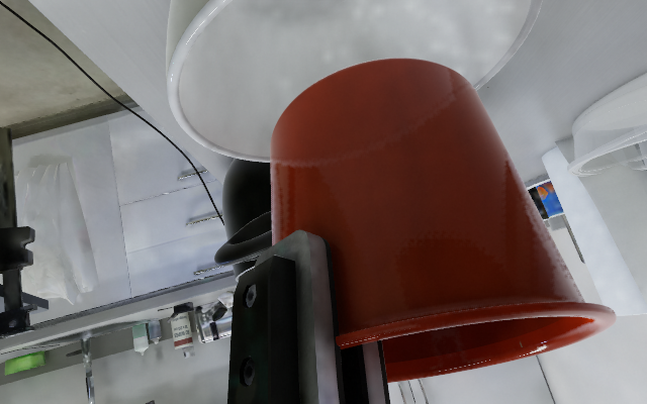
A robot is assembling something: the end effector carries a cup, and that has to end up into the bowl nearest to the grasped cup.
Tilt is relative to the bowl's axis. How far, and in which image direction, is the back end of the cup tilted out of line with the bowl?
3° to the left
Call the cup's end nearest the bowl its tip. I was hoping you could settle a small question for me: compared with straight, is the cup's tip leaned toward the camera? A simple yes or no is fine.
No
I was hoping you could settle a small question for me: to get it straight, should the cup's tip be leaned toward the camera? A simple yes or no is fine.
Yes
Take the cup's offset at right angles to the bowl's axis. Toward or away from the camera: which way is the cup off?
Away from the camera
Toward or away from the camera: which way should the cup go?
Toward the camera
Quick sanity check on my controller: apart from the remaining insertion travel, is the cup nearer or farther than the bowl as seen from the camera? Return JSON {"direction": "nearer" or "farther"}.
{"direction": "farther"}
